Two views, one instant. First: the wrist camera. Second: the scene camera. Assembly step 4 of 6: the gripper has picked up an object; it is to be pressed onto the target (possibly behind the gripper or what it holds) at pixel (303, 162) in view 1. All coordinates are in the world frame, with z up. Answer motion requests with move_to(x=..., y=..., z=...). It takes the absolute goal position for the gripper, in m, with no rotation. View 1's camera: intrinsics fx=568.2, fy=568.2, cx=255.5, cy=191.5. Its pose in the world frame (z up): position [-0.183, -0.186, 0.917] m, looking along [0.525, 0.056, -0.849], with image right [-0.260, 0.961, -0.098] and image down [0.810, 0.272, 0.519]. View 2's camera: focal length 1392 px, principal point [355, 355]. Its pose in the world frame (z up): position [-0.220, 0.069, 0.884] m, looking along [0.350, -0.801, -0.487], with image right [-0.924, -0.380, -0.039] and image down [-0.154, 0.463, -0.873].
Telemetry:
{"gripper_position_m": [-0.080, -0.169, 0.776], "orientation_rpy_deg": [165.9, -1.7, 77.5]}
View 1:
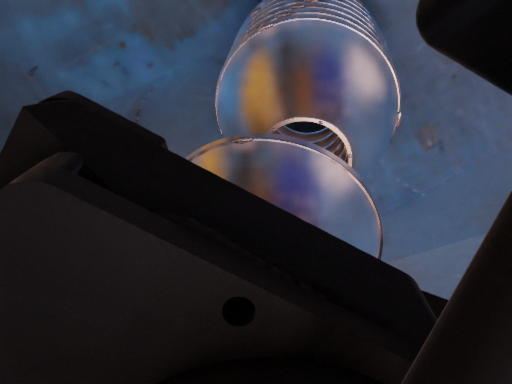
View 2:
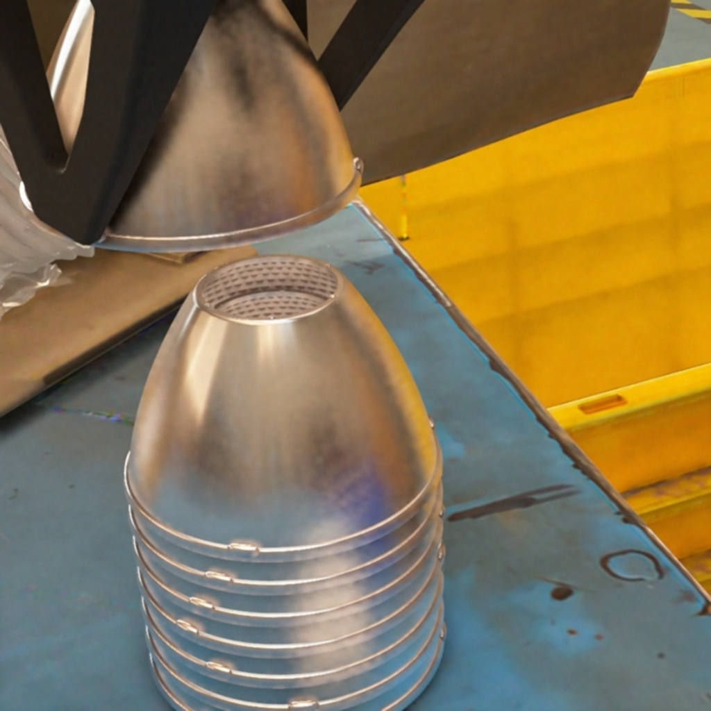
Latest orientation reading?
[165.9, -1.7, 77.5]

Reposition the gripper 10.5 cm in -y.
move_to(x=-0.080, y=-0.274, z=0.776)
